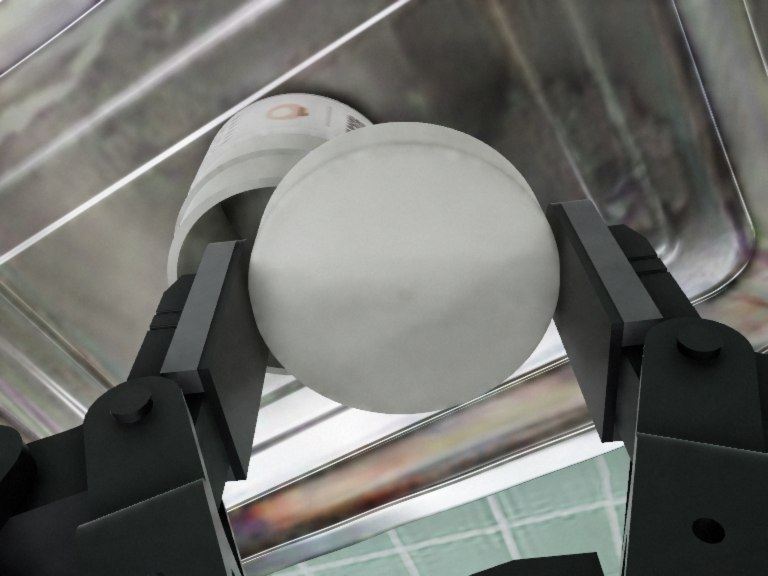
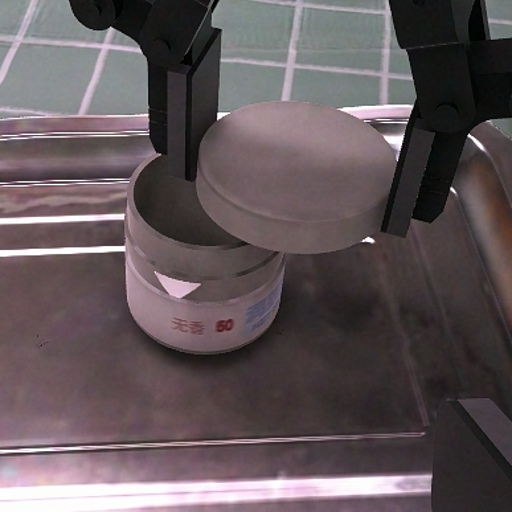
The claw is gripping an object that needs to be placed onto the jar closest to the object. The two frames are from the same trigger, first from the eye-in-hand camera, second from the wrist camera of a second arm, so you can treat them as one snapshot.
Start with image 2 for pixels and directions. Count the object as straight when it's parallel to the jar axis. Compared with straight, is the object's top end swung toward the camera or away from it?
The top end is swung away from the camera.
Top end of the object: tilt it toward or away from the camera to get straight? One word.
toward
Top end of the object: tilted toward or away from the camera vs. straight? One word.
away
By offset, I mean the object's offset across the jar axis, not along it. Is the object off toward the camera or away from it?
toward
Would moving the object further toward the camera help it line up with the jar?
No
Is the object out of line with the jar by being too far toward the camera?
Yes
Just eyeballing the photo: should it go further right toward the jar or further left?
It should go further left.
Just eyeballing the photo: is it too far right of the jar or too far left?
It's too far right.
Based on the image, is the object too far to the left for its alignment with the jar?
No
